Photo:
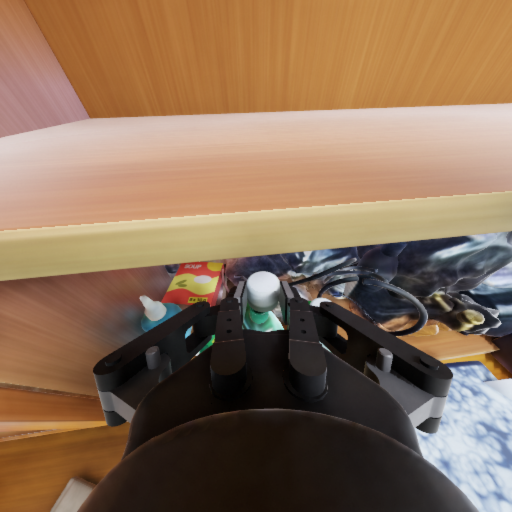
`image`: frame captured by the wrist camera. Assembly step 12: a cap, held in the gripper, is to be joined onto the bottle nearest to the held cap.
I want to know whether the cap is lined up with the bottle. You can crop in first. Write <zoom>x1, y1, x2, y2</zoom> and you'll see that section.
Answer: <zoom>200, 270, 300, 370</zoom>
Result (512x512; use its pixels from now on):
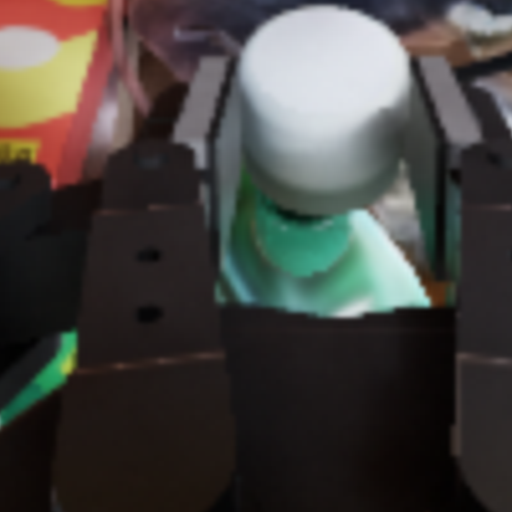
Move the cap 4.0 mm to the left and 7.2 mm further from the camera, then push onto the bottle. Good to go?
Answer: No. Swing the cap's back end 8° nearer to the camera, pivoting on its bottom. Then make that move, and slide it straight on.
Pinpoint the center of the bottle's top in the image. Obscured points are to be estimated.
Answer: (302, 185)
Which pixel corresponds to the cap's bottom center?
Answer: (322, 145)
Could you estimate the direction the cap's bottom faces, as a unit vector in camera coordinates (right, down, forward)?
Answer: [0.02, 0.79, 0.61]
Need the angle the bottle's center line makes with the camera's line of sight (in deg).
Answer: 28°
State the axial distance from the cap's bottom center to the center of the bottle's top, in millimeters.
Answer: 29.2 mm
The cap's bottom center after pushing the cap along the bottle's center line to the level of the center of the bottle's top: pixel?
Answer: (321, 215)
